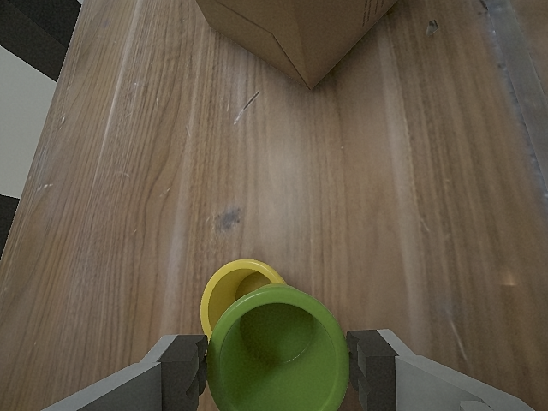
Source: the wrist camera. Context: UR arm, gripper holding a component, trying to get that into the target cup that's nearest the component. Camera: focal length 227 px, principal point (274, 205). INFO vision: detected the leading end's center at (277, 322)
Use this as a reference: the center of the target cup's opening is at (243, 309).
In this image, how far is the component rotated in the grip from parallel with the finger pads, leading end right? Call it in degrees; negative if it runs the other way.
1
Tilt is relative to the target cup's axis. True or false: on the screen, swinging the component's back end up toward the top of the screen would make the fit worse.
False
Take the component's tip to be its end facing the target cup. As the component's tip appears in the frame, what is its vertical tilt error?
Tip tilted up
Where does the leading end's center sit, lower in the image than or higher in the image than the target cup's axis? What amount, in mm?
lower, 4.4 mm
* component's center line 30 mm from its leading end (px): (277, 354)
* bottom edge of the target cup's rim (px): (241, 355)
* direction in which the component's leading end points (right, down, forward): [0.01, 0.11, 0.99]
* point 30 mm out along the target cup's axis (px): (216, 321)
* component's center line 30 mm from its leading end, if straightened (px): (258, 340)
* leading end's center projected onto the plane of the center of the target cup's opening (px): (279, 320)
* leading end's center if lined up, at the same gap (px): (238, 311)
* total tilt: 17°
